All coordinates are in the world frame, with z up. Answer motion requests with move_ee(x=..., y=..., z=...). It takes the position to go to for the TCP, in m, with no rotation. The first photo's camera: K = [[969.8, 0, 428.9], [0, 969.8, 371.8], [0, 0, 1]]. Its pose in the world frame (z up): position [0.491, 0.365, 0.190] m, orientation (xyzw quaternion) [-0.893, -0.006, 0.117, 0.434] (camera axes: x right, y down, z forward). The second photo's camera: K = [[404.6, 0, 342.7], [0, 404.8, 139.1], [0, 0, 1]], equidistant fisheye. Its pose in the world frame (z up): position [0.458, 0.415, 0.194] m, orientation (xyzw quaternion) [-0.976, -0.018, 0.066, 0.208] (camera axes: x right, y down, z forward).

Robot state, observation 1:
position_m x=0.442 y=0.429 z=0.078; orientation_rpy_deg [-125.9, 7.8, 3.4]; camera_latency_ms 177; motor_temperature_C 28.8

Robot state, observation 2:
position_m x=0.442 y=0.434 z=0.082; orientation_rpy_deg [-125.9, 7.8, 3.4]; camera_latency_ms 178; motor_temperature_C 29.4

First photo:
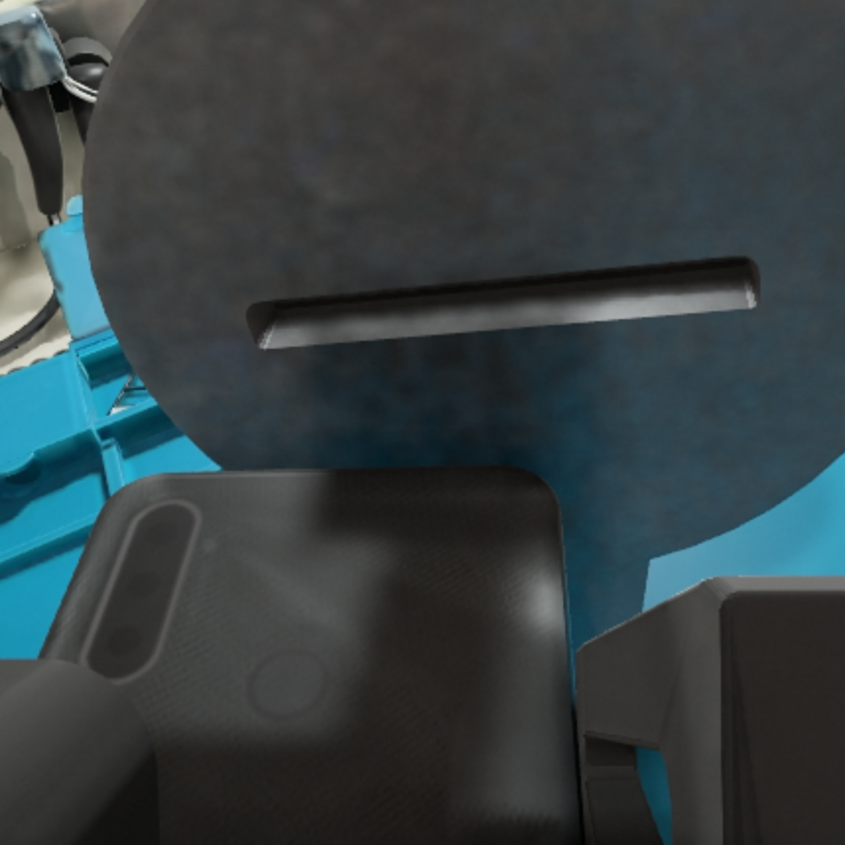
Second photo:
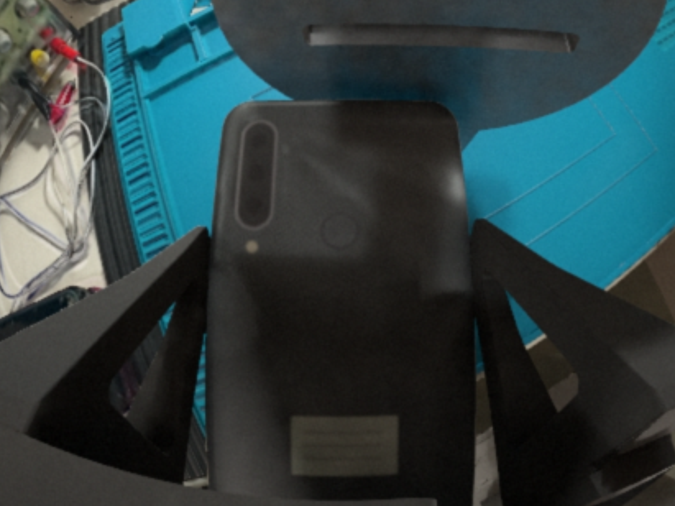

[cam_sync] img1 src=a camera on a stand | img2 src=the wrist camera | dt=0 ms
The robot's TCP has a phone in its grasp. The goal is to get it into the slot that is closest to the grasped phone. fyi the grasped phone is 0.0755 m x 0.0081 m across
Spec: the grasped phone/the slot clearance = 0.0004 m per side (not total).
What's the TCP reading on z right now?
0.082
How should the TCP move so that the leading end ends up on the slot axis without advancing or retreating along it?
move_ee(x=0.473, y=0.433, z=0.111)
